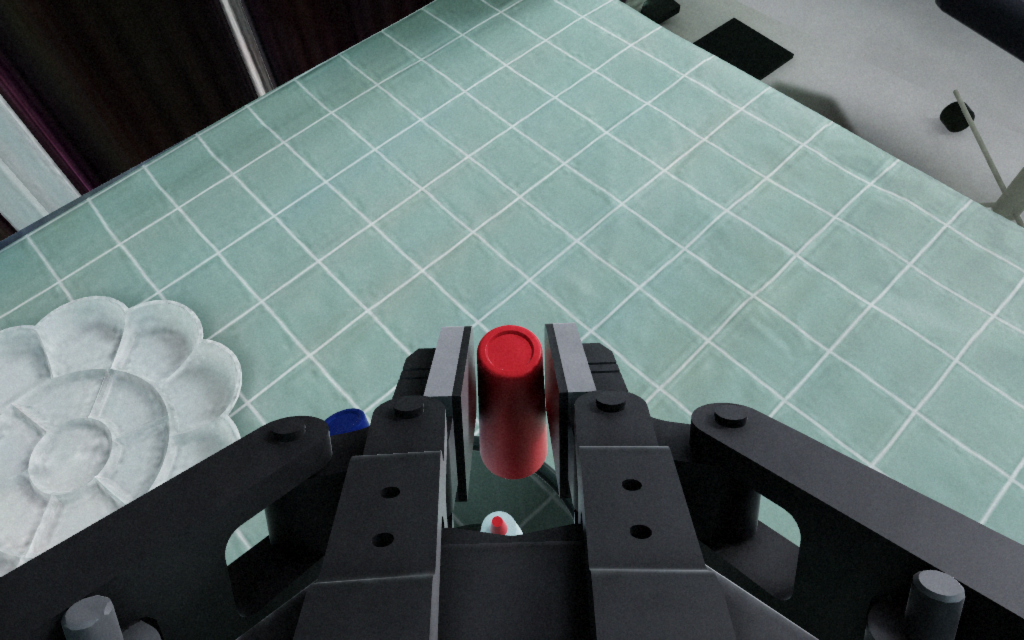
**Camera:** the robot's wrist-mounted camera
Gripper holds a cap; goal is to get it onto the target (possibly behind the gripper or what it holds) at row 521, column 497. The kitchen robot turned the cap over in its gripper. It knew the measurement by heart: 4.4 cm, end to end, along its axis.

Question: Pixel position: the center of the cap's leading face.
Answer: (513, 448)
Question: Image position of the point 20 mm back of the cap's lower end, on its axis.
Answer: (512, 408)
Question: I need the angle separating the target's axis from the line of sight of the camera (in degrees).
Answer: 17
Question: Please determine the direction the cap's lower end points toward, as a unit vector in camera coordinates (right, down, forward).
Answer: [0.02, 0.60, 0.80]
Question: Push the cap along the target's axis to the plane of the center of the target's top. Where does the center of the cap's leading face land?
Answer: (517, 480)
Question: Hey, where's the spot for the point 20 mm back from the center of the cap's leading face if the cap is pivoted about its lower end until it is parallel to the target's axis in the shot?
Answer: (510, 414)
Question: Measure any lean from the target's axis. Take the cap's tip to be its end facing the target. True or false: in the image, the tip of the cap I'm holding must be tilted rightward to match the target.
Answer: True
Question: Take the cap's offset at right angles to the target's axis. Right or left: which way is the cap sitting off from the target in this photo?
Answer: right
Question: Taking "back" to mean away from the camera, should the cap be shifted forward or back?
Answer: forward
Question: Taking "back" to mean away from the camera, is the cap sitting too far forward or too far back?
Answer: too far back
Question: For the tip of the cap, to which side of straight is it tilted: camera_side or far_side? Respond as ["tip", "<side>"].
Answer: ["tip", "camera_side"]
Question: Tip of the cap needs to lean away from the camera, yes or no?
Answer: Yes
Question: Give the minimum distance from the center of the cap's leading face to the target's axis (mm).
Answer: 12.7
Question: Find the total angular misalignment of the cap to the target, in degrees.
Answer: 4
